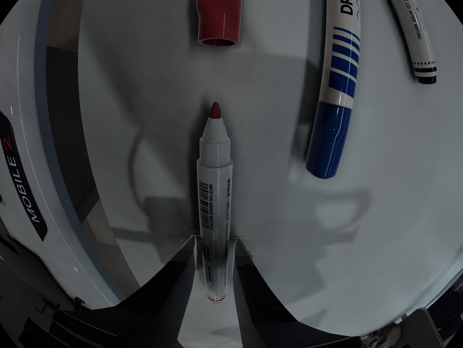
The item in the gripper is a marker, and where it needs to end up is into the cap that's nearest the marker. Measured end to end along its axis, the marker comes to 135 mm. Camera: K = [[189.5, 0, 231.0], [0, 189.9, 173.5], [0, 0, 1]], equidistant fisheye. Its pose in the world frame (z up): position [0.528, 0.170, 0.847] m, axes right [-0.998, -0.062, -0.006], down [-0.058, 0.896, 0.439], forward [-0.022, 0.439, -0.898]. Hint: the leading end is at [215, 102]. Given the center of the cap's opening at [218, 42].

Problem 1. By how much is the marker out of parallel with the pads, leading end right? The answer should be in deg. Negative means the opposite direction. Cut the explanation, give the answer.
1
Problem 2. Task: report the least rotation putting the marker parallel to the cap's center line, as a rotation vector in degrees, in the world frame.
[0, 0, -1]
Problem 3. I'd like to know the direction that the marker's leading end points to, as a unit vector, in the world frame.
[0.02, -1.00, 0.00]
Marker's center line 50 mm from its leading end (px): [214, 213]
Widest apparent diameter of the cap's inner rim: 33 px
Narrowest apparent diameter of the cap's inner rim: 7 px
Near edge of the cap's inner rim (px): [218, 38]
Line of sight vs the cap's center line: 77°
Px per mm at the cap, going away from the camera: 0.6
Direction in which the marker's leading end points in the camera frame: [0.04, -0.90, -0.44]
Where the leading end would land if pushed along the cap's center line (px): [219, 41]
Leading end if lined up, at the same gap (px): [214, 101]
